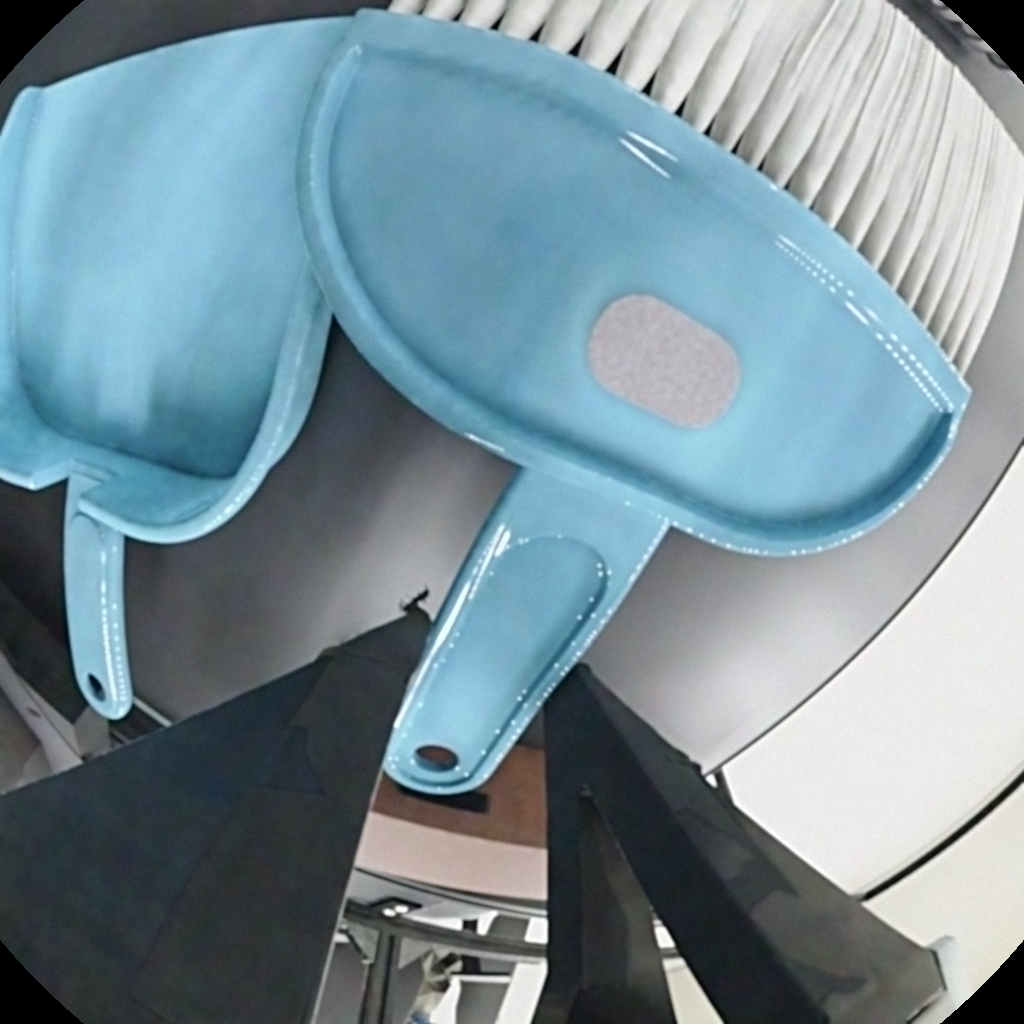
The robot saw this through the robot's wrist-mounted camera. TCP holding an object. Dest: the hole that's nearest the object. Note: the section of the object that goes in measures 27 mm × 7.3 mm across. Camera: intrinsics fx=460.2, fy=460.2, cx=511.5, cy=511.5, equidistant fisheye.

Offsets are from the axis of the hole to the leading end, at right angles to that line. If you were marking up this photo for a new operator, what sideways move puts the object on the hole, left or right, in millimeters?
Right, 8.4 mm
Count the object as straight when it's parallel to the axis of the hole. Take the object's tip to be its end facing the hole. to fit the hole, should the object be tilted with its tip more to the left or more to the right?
right
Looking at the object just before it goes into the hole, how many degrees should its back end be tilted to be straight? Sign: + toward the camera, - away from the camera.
+3°
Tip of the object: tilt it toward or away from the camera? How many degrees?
Away, 3°
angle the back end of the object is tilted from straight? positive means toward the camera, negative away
-3°
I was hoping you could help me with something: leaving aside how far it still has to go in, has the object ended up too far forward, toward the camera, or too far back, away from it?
forward
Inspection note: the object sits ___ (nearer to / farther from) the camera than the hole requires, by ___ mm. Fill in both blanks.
Nearer to, 15.0 mm
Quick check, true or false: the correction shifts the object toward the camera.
False
